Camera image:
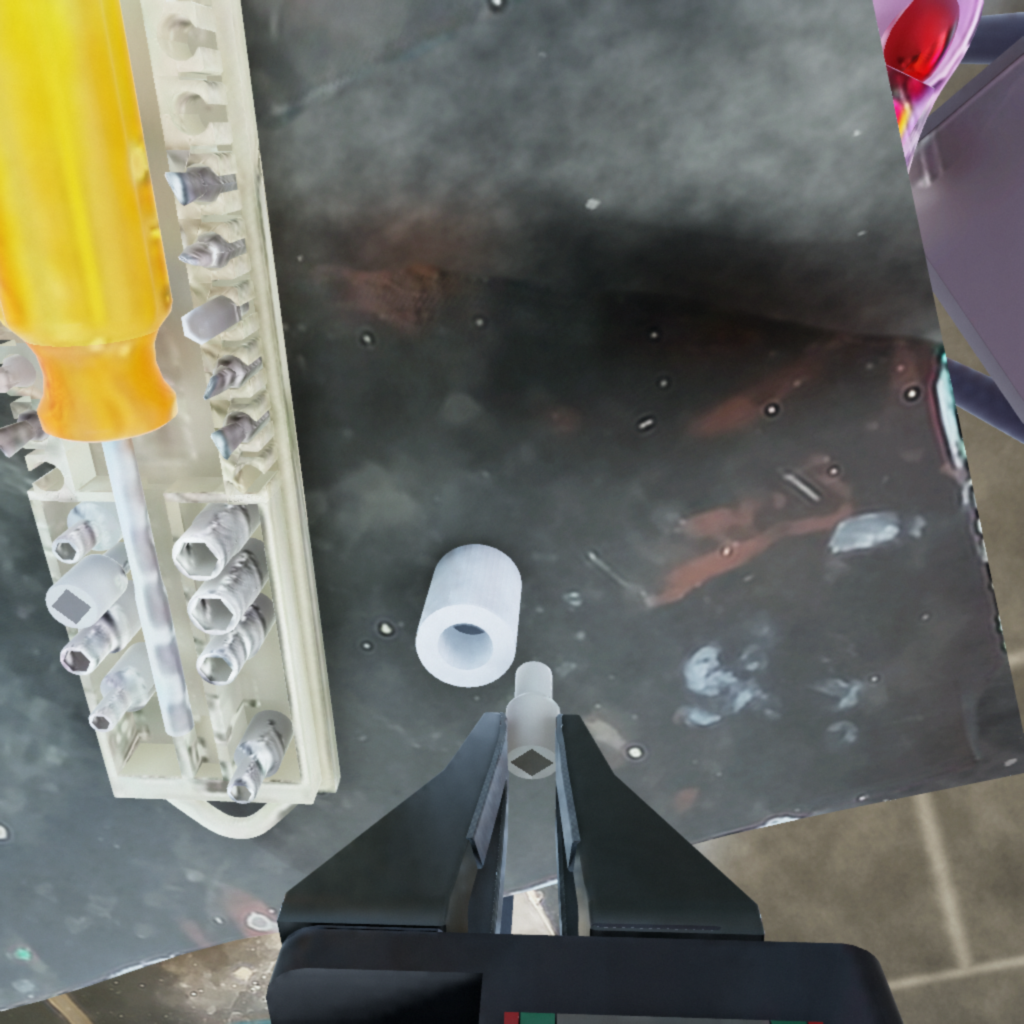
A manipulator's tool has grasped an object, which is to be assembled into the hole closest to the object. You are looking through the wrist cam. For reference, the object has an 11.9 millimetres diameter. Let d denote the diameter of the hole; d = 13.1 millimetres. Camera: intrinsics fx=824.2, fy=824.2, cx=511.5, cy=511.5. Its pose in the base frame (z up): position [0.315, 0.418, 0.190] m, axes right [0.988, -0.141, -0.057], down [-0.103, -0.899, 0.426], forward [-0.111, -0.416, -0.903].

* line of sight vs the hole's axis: 35°
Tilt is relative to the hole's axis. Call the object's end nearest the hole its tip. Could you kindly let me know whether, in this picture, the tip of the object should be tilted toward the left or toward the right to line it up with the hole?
The tip should be tilted toward the right.
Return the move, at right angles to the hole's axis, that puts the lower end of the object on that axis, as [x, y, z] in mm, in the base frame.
[-15.6, 6.4, 0.0]
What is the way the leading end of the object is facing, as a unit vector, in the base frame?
[0.01, 0.19, -0.98]
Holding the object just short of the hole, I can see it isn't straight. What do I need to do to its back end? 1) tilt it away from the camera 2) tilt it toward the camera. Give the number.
2
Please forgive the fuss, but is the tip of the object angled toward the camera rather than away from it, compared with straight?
Yes
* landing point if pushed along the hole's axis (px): x=534, y=663
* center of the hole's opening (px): x=465, y=646
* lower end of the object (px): x=533, y=673
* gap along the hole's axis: 3.7 mm
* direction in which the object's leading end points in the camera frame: [0.04, -0.59, 0.81]
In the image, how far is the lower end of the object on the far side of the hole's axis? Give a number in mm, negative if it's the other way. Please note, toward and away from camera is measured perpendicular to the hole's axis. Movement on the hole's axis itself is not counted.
+2.4
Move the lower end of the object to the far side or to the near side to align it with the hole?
near side
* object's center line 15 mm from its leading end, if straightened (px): x=531, y=715
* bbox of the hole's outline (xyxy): [437, 623, 493, 670]
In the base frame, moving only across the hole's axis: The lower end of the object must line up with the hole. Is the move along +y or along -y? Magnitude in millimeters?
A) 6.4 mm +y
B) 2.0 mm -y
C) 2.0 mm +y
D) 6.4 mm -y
A
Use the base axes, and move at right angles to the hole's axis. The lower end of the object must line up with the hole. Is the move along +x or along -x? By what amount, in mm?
15.6 mm -x
